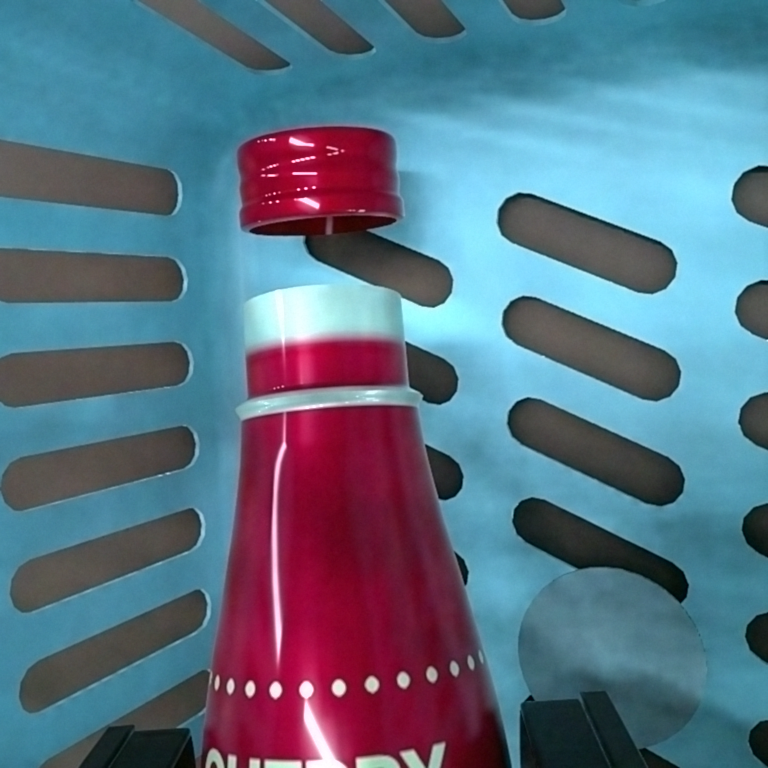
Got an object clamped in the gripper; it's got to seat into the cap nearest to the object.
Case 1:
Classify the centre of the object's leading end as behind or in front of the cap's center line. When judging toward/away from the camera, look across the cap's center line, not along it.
in front

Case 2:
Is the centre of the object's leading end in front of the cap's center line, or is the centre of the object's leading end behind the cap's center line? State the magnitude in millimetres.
in front, 16.7 mm

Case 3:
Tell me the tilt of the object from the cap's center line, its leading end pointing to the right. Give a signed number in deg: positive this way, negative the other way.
0.6

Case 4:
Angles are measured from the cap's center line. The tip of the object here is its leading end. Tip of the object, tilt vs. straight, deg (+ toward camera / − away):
-10.8°

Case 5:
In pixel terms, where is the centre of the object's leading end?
(322, 304)

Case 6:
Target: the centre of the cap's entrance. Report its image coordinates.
(323, 226)

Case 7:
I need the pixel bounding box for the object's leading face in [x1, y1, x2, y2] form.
[242, 284, 400, 321]

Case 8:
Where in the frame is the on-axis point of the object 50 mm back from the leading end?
(342, 585)

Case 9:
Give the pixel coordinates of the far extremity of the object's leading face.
(323, 320)

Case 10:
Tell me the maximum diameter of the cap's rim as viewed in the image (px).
149 px

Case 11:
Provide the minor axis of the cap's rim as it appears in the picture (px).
18 px

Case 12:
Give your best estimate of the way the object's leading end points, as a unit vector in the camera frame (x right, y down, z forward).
[-0.08, -0.99, 0.13]

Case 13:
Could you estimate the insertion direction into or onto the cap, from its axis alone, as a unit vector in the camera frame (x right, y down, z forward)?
[-0.08, -1.00, -0.06]

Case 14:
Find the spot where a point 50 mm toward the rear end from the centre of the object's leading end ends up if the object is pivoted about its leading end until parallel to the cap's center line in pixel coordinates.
(345, 575)

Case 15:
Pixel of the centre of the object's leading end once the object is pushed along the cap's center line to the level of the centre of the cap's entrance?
(314, 215)
